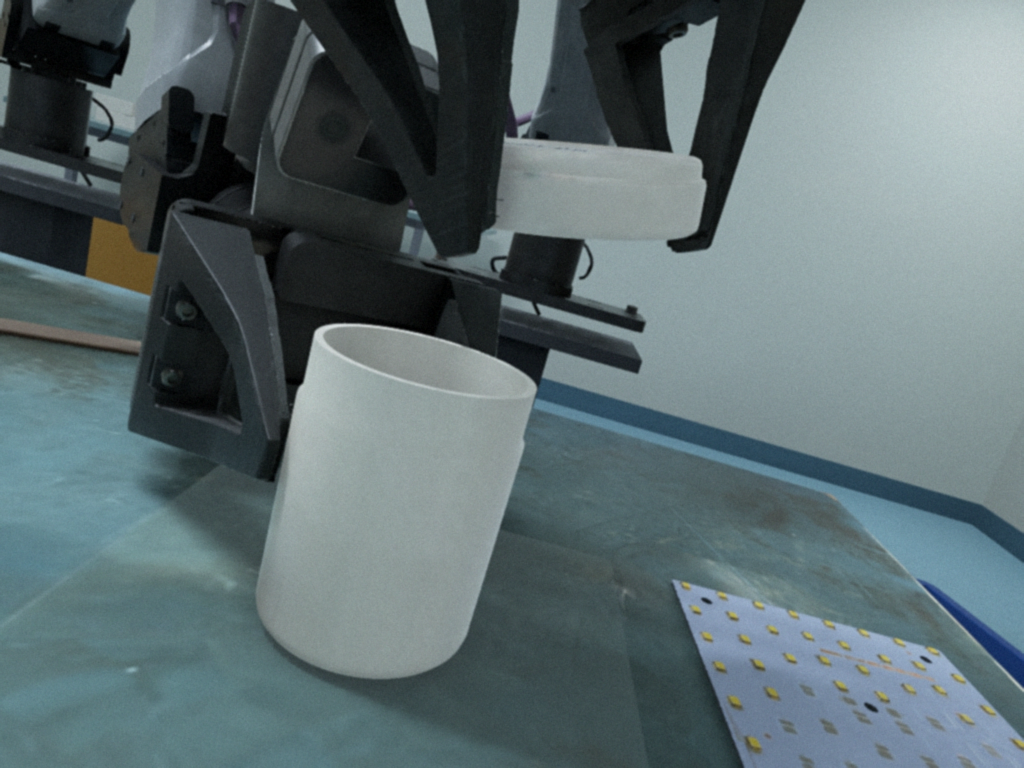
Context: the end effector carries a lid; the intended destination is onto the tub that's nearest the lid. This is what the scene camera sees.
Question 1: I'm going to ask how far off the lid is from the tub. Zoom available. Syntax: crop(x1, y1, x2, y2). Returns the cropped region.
crop(300, 10, 880, 590)
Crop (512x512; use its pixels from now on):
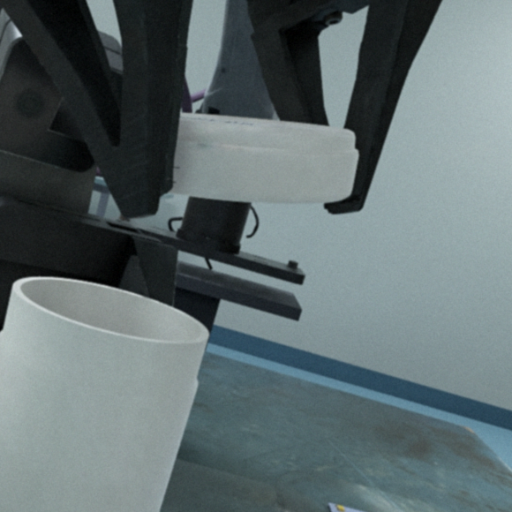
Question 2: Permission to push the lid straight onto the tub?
No. Swing the lid's top 11 degrees right and 7 degrees to the far side, pivoting on its bottom. Shift the lid 21 mm left and 5 mm to the near side. Then slide it straight on.
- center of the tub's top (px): x=113, y=307
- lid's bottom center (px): x=229, y=182
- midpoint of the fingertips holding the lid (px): x=254, y=208
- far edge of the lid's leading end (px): x=224, y=169
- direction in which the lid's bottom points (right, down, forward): [-0.08, 0.93, 0.35]
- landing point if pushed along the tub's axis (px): x=189, y=323
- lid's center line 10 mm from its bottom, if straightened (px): x=240, y=144
